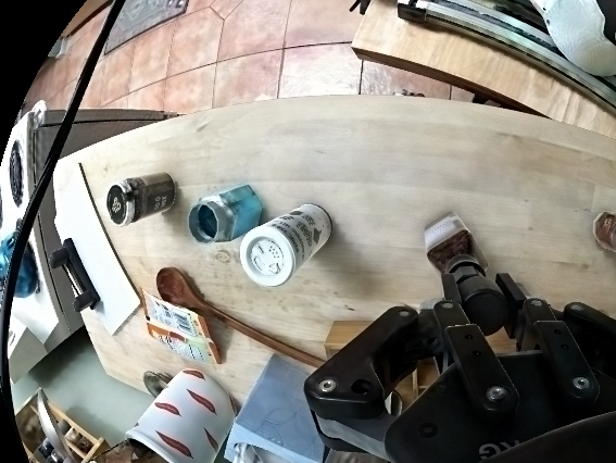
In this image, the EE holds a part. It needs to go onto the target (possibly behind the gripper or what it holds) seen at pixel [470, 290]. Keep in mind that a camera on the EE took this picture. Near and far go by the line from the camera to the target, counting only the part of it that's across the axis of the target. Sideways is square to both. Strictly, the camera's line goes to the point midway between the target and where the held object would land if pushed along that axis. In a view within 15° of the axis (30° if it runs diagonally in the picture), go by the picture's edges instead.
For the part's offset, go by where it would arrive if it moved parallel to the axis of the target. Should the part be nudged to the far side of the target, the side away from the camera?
Yes
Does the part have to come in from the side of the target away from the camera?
No
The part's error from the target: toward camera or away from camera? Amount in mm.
Toward camera, 3.5 mm.
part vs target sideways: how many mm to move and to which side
1.8 mm, left
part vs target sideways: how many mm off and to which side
1.8 mm, right
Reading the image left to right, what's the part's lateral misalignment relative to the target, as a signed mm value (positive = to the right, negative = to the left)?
+1.8 mm
